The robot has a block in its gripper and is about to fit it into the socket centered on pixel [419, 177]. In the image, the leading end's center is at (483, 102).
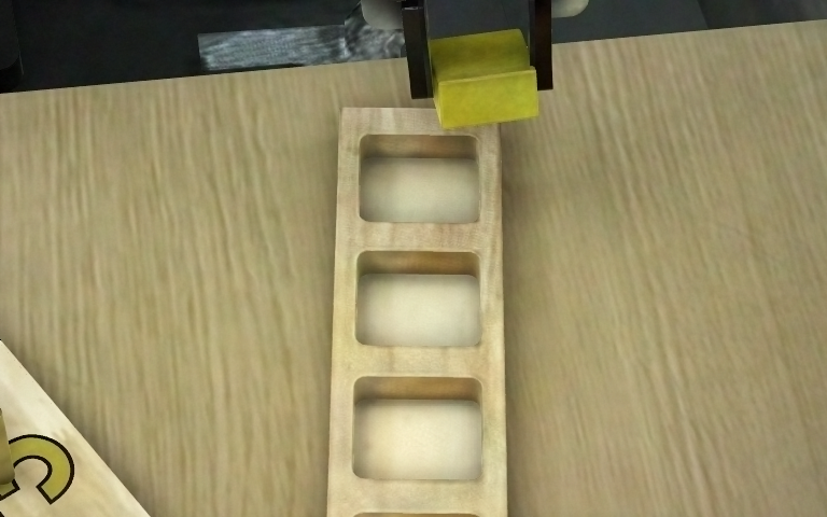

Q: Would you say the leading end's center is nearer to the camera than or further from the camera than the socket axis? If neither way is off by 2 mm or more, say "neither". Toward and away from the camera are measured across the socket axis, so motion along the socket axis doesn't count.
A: Further
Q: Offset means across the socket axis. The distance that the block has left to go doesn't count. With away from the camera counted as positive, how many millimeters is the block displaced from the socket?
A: 8 mm
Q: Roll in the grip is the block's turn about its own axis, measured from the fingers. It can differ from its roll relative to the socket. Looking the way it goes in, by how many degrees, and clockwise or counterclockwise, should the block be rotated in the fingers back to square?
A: It should be rotated 7° clockwise back to square.
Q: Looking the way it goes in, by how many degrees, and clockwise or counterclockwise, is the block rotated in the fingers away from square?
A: It's rotated 7° counterclockwise away from square.
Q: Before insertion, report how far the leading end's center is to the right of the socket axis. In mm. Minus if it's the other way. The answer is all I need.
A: +20
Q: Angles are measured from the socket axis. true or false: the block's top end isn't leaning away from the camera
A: false
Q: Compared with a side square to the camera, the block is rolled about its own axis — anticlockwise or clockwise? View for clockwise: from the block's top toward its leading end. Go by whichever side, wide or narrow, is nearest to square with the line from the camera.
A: Anticlockwise
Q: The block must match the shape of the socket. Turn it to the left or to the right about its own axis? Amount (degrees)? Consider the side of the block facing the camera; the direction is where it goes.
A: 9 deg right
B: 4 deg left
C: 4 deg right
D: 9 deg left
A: D
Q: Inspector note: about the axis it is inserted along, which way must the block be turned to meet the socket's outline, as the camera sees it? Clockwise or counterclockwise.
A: clockwise
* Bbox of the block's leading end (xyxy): [428, 74, 539, 131]
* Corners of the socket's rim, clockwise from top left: (360, 133), (479, 135), (479, 223), (356, 221)
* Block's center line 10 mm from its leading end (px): (481, 74)
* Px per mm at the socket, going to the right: 3.1
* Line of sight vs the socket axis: 42 deg
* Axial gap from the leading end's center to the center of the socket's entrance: 28 mm
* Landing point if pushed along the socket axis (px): (481, 160)
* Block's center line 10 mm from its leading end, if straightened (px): (484, 80)
